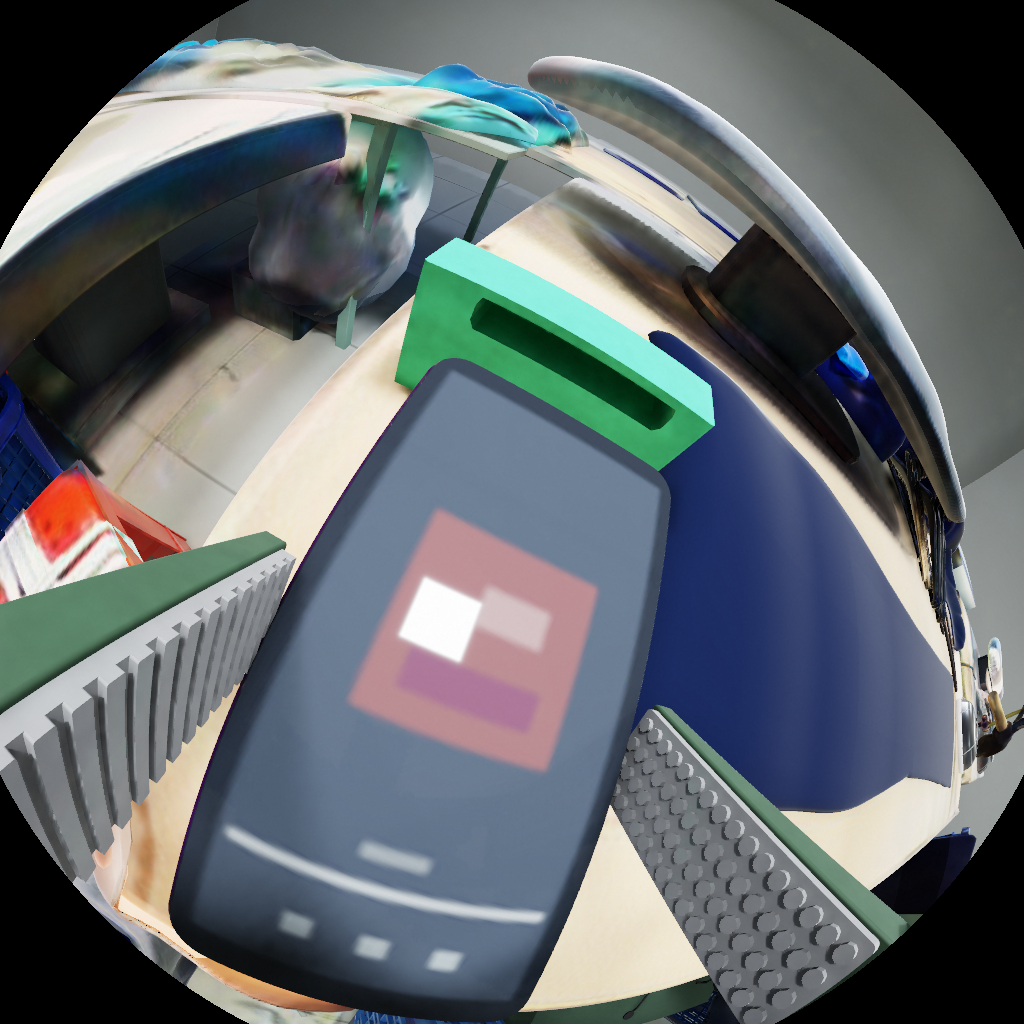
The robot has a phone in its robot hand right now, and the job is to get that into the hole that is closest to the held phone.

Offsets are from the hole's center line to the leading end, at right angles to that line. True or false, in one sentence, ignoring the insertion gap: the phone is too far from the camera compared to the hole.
False, it is not too far from the camera.

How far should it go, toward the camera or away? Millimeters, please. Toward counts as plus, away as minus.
-6.2 mm

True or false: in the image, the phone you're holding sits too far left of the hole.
False
